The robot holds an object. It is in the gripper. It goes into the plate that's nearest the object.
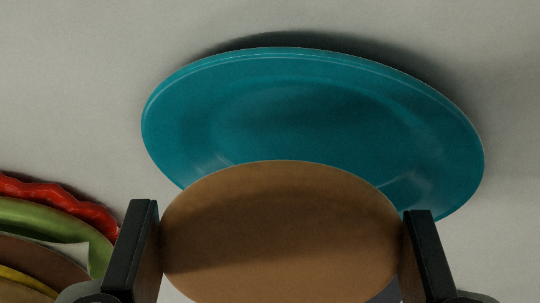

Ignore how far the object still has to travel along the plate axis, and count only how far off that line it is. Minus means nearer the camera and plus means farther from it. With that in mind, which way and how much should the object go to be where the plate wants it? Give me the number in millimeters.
+4.7 mm
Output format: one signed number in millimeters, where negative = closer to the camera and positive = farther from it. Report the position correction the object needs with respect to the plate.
4.7
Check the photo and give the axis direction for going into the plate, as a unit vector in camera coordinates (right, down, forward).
[0.15, -0.86, 0.50]
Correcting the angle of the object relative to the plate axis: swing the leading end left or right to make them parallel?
right
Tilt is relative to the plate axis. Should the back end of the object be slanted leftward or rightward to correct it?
It should be slanted leftward.
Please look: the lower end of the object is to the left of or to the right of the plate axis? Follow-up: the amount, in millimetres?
left, 4.1 mm
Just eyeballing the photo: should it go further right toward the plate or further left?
It should go further right.
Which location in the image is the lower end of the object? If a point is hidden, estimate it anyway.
[280, 234]
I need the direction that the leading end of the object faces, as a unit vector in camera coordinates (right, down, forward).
[0.00, -0.76, 0.66]
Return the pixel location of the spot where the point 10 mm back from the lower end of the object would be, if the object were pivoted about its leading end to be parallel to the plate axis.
[274, 268]
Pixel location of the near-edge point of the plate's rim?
[323, 68]
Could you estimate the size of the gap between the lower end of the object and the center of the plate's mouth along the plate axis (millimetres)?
26.2 mm
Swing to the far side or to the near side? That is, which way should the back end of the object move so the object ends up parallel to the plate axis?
far side
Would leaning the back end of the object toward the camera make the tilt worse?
Yes
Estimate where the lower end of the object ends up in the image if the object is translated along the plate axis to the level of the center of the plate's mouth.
[293, 153]
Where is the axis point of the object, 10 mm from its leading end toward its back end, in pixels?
[280, 265]
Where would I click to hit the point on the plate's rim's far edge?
[294, 228]
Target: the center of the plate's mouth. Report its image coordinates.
[306, 163]
